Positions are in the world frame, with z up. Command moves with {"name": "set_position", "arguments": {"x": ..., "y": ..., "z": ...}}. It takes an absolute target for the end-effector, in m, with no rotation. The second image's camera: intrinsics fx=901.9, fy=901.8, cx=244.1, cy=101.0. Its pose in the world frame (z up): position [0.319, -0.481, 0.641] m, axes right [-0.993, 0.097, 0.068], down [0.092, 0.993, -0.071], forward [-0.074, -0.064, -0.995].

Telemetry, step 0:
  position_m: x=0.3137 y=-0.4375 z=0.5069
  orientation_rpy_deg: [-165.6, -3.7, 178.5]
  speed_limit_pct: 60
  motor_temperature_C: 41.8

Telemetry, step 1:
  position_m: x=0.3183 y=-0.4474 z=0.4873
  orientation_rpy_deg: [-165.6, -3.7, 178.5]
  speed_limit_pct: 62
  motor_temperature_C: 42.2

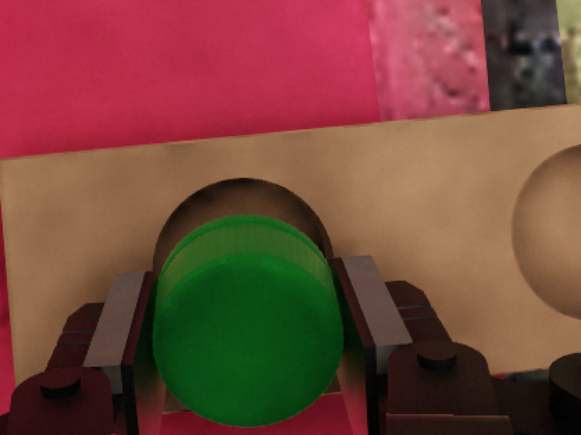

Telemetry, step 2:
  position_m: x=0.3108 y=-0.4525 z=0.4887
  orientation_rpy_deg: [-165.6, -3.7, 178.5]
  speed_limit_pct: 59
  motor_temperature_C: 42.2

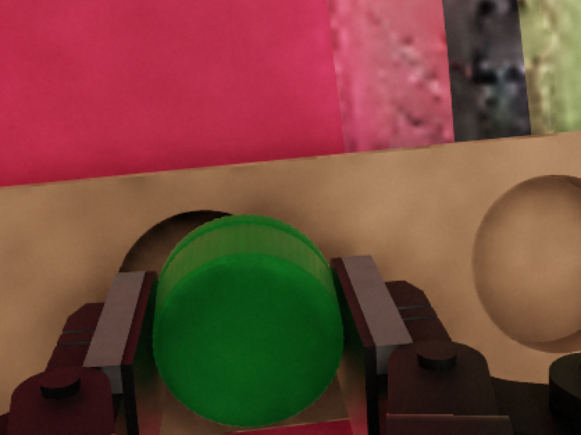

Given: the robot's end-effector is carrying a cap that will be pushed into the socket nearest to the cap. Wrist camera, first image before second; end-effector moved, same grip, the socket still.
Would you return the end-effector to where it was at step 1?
{"name": "set_position", "arguments": {"x": 0.3183, "y": -0.4474, "z": 0.4873}}

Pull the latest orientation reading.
[-165.6, -3.7, 178.5]
